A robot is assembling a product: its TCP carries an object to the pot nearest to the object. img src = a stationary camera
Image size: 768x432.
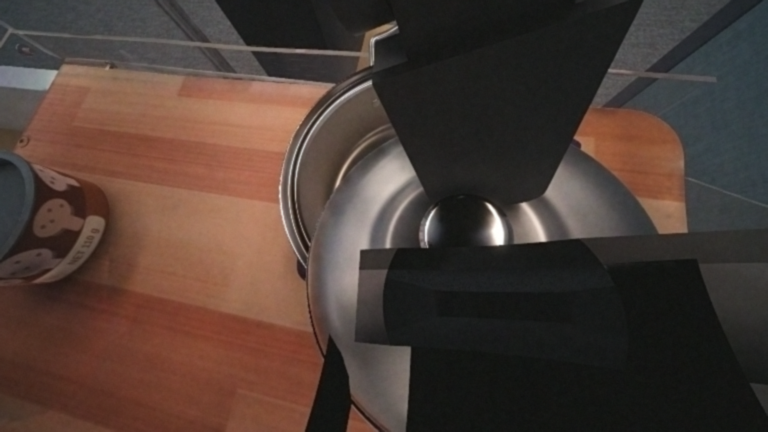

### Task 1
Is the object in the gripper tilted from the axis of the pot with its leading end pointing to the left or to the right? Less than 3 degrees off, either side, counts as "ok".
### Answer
Right
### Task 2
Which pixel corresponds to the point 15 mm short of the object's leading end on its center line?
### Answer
(462, 243)
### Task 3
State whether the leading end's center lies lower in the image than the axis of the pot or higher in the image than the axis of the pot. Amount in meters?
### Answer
0.0288 m lower
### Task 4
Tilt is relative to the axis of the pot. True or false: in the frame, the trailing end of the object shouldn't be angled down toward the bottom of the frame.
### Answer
False
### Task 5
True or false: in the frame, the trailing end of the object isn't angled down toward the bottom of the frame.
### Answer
True
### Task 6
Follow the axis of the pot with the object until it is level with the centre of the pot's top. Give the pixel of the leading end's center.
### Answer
(451, 258)
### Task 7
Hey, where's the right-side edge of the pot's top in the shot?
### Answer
(562, 170)
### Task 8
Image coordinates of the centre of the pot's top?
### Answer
(416, 175)
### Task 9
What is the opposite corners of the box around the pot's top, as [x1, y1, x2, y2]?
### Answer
[285, 64, 560, 321]
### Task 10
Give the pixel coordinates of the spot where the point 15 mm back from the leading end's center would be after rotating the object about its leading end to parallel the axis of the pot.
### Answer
(473, 251)
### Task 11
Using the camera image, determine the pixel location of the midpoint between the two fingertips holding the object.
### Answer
(489, 233)
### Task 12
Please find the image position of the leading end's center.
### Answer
(458, 256)
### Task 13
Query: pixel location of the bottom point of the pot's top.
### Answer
(421, 322)
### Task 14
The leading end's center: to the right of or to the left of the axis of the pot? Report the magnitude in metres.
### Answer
0.0100 m right
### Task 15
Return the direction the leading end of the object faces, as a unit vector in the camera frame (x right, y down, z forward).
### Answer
[0.23, 0.35, 0.91]
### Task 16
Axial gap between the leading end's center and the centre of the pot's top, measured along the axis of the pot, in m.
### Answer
0.0109 m
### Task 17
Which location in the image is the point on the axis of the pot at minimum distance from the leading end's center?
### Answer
(417, 161)
